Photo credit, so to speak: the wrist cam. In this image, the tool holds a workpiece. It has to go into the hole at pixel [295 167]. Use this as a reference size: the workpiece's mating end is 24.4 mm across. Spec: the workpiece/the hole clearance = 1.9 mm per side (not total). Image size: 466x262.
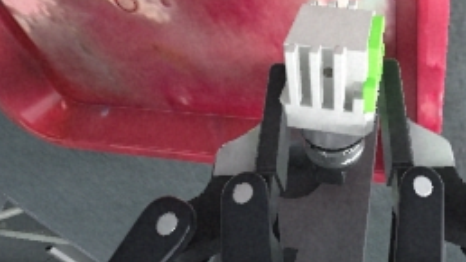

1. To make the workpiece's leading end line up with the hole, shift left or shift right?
left
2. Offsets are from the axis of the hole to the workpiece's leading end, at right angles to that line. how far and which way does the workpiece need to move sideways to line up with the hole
17.0 mm left
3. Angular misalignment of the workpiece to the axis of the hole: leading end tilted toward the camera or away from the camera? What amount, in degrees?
2° toward
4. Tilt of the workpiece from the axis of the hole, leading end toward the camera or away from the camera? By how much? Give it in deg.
2° toward
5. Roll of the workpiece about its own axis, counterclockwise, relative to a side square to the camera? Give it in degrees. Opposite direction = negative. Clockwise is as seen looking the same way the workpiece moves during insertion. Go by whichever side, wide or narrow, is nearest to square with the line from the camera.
-11
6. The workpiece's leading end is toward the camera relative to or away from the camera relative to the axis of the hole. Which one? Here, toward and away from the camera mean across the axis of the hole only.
toward
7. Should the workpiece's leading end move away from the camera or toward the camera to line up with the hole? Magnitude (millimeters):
9.0 mm away
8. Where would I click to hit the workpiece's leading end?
(334, 161)
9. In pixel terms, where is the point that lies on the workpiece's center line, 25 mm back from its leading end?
(334, 122)
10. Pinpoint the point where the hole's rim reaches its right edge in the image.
(326, 163)
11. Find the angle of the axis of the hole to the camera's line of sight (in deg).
31
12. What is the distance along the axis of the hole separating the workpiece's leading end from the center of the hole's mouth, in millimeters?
16.1
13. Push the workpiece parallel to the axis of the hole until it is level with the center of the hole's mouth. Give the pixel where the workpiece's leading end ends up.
(334, 181)
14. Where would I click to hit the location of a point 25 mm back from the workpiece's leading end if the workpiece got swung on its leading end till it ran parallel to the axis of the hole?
(334, 124)
